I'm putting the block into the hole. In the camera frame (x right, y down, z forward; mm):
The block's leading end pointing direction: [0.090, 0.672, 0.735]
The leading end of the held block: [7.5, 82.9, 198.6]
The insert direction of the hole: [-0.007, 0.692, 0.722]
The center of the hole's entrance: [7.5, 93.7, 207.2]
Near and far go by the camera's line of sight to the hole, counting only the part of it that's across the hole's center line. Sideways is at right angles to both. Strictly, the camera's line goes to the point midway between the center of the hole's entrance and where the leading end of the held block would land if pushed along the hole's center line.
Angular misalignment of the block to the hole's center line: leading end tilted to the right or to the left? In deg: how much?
right, 5.3 degrees

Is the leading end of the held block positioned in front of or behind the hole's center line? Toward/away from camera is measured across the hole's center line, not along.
behind

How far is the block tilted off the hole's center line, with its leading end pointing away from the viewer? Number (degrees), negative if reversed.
2.0
